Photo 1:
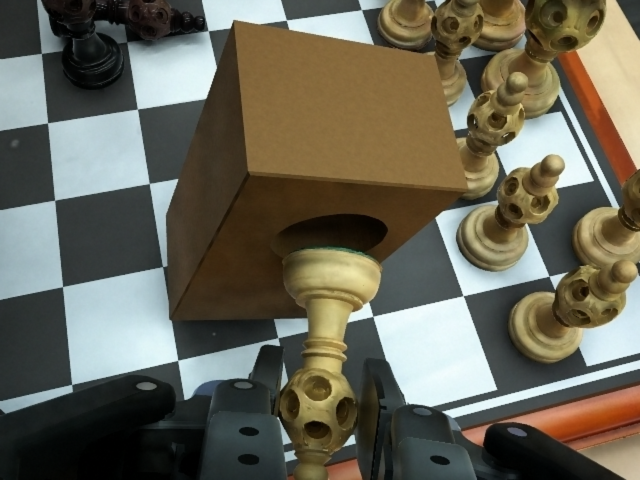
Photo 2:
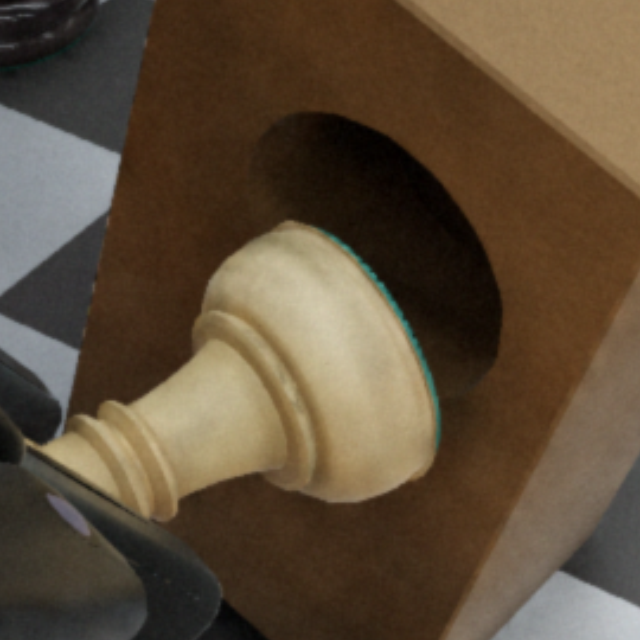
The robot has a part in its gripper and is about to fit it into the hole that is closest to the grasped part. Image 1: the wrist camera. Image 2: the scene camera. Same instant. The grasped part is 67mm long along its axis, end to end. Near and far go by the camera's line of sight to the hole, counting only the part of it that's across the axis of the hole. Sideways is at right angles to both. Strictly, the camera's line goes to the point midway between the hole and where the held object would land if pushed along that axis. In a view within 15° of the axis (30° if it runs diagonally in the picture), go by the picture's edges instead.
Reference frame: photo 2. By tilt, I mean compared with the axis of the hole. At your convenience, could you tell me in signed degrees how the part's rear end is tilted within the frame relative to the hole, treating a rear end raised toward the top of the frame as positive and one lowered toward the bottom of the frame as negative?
+9°
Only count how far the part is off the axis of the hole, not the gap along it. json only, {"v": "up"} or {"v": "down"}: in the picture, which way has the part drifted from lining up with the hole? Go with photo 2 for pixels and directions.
{"v": "down"}
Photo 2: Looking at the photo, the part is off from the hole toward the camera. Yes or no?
No
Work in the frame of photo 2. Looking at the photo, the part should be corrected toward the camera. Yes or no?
Yes
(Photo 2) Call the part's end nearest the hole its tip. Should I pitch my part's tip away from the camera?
Yes.
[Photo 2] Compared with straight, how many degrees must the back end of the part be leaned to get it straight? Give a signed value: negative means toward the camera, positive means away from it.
-9°
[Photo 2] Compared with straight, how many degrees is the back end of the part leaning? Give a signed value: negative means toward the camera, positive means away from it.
+9°
